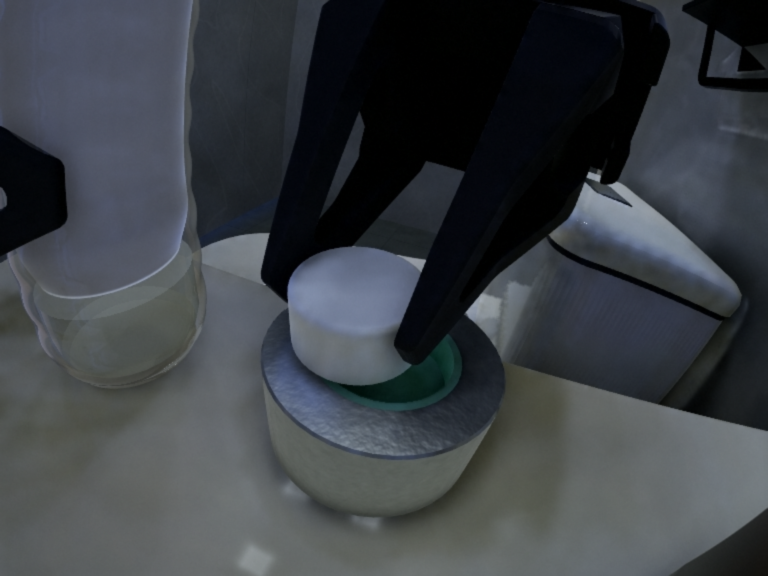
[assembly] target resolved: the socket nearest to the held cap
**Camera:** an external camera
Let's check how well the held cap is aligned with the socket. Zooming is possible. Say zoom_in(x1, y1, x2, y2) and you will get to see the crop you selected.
zoom_in(140, 130, 500, 490)
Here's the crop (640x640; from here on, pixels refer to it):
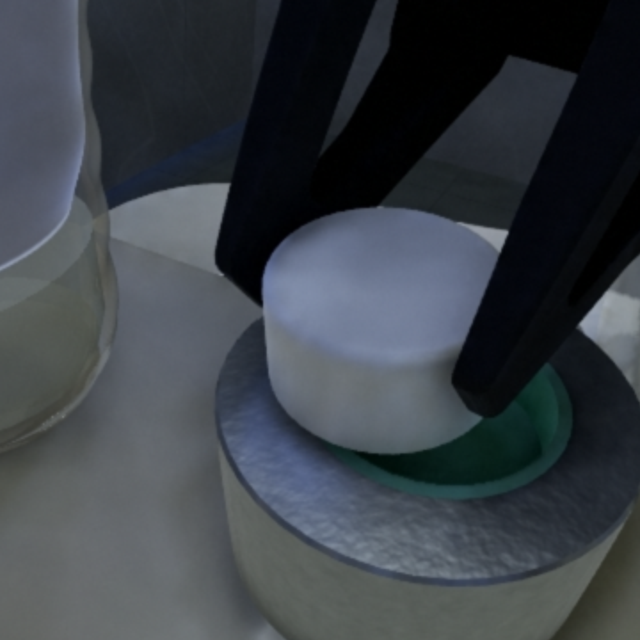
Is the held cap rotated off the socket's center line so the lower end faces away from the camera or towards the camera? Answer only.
away
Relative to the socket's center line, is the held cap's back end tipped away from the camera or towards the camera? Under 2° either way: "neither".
towards
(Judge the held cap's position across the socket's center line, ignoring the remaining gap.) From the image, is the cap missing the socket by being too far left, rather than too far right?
Yes
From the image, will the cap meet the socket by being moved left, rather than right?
No
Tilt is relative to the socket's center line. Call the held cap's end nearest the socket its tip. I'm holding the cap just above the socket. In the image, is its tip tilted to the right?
Yes
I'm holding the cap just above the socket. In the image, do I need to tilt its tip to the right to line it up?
No
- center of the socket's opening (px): (439, 390)
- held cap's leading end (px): (385, 361)
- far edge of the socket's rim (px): (447, 320)
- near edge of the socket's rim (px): (429, 483)
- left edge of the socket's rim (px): (319, 370)
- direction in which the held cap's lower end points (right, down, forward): [-0.09, 0.79, 0.61]
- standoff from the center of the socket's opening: 0.3 cm
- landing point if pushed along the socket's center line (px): (382, 380)
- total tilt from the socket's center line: 6°
